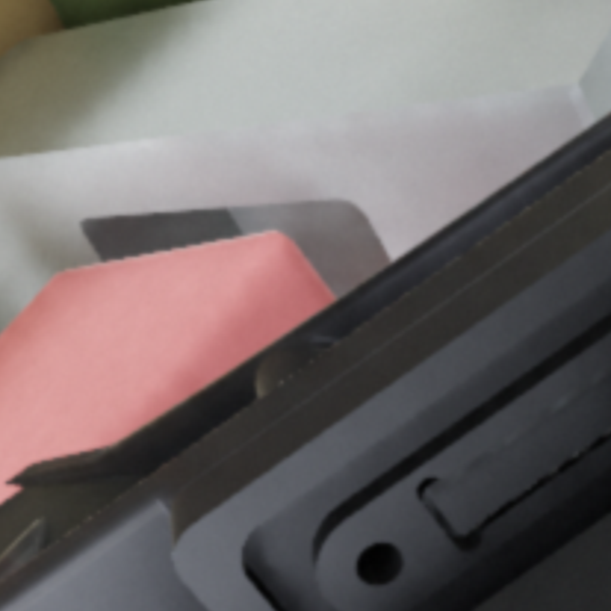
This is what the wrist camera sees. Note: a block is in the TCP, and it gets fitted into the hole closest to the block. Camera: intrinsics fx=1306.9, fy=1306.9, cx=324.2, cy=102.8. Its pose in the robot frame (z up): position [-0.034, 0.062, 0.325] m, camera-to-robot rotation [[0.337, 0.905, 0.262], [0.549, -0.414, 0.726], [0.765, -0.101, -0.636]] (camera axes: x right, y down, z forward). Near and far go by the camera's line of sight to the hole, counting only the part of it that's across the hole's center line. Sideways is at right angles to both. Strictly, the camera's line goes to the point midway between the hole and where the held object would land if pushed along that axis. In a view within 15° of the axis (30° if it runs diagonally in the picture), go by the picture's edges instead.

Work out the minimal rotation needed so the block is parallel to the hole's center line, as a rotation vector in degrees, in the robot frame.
[-3, -1, -1]
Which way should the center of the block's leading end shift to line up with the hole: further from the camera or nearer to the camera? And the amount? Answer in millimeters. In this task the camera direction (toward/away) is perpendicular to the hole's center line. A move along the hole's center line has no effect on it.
1 mm further
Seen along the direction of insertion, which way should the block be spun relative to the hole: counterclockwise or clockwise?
It should be spun clockwise.
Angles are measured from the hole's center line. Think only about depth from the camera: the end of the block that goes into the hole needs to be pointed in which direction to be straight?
Away from the camera
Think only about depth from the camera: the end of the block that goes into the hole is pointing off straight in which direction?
Toward the camera
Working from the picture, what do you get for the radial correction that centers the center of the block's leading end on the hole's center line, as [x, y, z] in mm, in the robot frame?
[0.6, 0.1, -0.8]
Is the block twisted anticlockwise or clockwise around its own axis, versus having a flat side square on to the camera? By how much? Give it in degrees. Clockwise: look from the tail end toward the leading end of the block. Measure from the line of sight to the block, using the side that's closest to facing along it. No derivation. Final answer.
30° clockwise
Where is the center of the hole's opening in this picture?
(293, 356)
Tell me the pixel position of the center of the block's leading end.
(273, 386)
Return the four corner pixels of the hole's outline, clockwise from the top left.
(73, 219), (356, 197), (527, 502), (246, 473)
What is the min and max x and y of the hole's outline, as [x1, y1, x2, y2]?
[73, 197, 527, 502]
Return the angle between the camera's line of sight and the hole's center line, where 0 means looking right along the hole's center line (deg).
58
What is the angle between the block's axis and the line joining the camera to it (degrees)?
62
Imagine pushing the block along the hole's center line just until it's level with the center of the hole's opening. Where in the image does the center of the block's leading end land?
(295, 353)
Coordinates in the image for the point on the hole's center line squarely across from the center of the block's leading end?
(271, 388)
